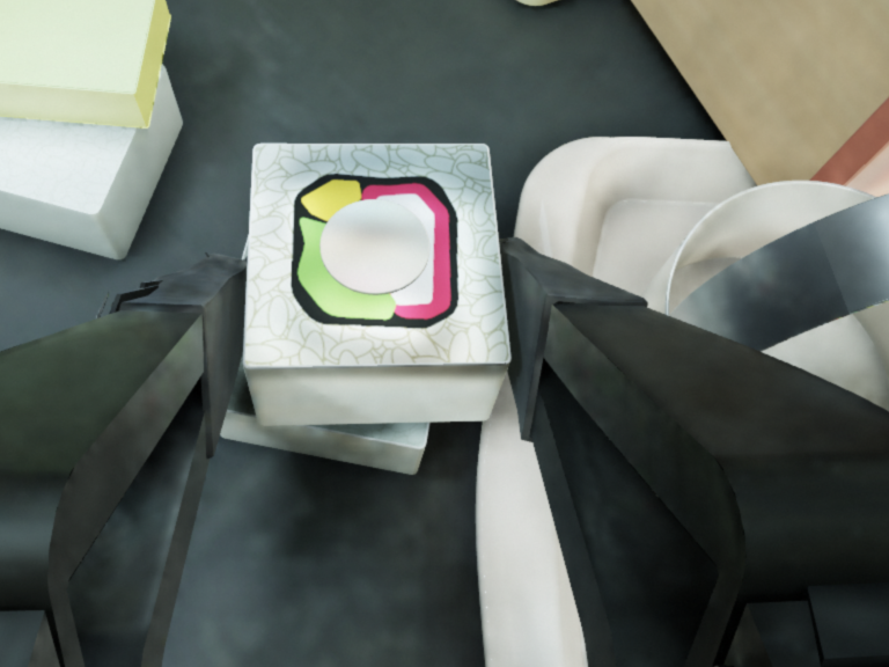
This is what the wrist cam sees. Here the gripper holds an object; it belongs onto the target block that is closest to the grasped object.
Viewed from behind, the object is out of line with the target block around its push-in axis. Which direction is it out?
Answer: Counterclockwise
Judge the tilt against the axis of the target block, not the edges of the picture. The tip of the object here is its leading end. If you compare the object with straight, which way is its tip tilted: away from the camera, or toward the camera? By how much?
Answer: Toward the camera, 6 degrees
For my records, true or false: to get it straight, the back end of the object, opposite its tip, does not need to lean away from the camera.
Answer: True
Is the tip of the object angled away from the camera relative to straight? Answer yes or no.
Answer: no
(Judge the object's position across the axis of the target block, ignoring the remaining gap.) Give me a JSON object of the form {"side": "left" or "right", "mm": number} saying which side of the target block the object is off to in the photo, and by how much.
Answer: {"side": "right", "mm": 6.2}
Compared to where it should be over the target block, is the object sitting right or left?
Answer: right
